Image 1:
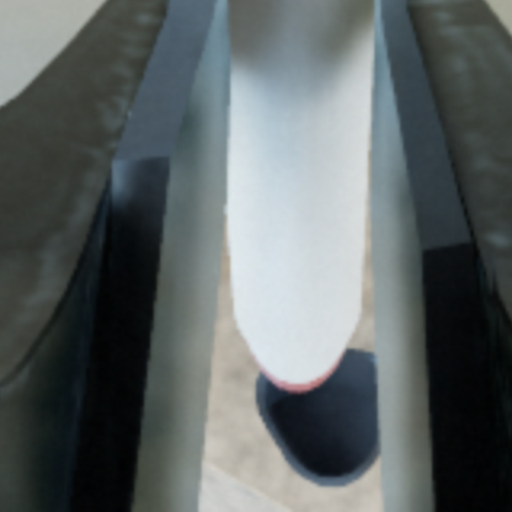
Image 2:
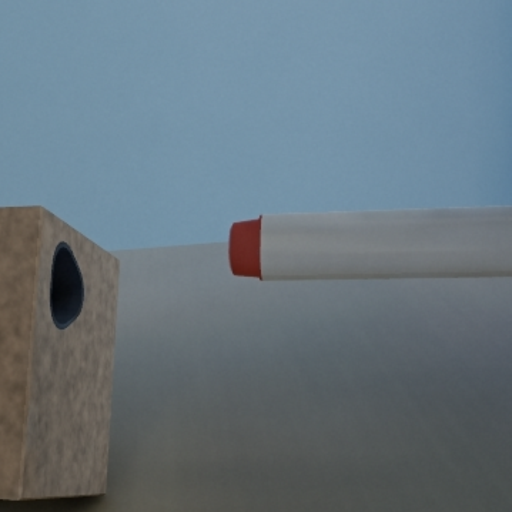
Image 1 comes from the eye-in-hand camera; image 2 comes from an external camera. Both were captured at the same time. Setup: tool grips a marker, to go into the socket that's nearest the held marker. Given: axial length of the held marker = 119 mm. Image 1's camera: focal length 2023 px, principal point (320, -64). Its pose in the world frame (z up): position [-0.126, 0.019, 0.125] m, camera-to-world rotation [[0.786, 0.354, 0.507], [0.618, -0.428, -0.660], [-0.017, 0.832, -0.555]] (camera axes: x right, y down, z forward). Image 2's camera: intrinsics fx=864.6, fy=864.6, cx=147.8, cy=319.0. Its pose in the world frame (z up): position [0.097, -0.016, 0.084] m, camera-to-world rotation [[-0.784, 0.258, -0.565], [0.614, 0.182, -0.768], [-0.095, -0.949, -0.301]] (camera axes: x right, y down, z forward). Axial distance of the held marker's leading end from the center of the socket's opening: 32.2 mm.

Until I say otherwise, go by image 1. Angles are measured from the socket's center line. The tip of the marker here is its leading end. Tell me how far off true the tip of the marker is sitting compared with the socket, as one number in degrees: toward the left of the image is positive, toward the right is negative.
-3°

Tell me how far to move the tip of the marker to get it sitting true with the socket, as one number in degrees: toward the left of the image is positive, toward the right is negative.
3°

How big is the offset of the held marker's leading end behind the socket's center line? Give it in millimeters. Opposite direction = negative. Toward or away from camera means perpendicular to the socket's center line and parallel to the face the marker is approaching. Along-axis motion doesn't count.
-6.0

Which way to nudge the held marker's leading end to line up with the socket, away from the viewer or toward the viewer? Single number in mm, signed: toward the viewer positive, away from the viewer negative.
-6.0

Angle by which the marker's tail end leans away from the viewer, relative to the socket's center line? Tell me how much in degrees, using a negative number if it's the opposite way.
0
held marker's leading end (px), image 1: (297, 344)
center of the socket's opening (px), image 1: (330, 409)
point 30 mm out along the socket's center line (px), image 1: (347, 304)
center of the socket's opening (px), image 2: (66, 287)
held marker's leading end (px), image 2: (231, 250)
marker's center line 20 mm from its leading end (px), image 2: (340, 247)
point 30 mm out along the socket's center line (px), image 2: (216, 286)
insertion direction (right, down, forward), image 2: [-0.95, 0.00, 0.31]
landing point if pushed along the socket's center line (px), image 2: (72, 253)
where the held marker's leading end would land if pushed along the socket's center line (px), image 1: (284, 453)

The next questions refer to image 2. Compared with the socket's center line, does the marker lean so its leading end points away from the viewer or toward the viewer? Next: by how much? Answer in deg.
toward, 3 degrees

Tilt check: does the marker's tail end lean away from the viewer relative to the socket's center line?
yes
